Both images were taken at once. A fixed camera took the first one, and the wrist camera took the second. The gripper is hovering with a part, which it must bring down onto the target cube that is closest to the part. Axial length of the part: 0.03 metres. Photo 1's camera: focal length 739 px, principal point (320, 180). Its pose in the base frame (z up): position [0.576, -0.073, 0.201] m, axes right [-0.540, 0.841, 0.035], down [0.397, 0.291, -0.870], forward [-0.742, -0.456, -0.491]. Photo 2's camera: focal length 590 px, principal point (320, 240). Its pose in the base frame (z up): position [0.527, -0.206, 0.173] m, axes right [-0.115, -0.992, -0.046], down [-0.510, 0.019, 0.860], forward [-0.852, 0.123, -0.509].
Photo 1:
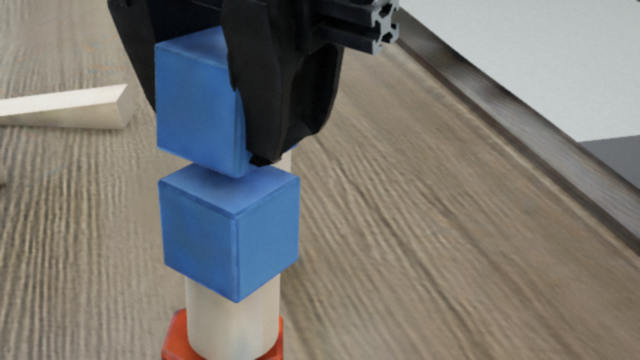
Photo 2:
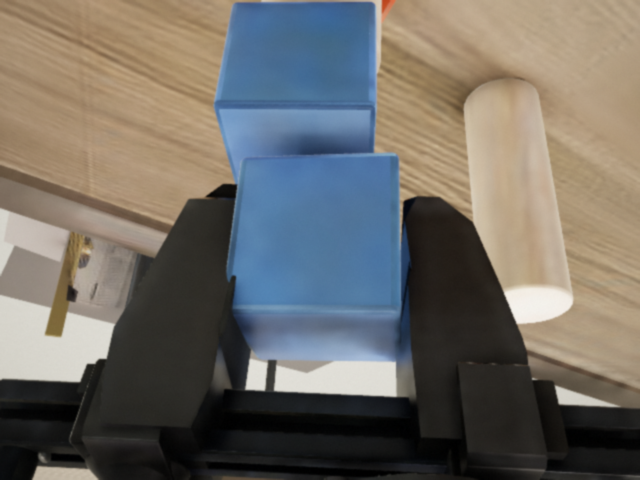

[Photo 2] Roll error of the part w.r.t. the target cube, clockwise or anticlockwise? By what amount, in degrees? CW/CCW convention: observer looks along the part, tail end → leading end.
Anticlockwise, 5°

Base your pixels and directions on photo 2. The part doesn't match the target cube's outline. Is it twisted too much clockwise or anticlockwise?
anticlockwise

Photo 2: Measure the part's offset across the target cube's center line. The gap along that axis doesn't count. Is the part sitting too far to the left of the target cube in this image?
No

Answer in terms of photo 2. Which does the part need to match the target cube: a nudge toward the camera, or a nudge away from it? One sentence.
It needs a nudge toward the camera.

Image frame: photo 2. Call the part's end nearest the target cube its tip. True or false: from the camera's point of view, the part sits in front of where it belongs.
False

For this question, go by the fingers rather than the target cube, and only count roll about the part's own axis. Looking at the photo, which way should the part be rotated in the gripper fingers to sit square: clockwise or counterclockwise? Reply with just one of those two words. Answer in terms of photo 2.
clockwise

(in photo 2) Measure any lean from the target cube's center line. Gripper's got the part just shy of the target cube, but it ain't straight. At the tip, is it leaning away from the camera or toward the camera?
Toward

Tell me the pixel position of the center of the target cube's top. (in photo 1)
(229, 178)

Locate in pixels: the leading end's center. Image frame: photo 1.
(228, 147)

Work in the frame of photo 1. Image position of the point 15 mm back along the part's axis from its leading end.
(230, 98)

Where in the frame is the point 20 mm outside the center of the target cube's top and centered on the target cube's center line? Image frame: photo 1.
(227, 112)

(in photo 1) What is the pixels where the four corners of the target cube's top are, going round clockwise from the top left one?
(154, 179), (225, 145), (302, 176), (234, 217)

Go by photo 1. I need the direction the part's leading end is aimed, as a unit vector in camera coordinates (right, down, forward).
[-0.08, 0.89, 0.45]

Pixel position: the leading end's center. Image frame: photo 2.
(326, 194)

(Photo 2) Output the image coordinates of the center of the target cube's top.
(299, 155)

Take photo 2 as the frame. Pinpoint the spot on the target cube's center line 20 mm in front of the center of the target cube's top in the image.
(292, 242)

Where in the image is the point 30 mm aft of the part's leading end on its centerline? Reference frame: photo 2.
(319, 338)

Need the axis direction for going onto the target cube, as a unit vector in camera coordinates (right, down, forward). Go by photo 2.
[0.05, -0.86, 0.51]

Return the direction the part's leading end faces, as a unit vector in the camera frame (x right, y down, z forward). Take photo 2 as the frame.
[0.05, -0.89, 0.45]

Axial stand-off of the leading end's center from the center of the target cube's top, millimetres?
5 mm

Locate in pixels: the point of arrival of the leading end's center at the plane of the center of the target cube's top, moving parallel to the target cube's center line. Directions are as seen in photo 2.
(327, 172)

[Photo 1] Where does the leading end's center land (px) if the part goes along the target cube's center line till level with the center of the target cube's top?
(229, 164)

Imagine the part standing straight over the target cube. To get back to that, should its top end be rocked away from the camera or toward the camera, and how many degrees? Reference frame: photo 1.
Toward the camera, 2 degrees.

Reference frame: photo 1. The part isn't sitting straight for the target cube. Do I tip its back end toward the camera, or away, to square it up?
Toward

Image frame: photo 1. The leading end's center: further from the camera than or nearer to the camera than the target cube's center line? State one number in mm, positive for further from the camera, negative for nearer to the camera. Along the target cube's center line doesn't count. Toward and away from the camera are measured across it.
+8

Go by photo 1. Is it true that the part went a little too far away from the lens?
Yes
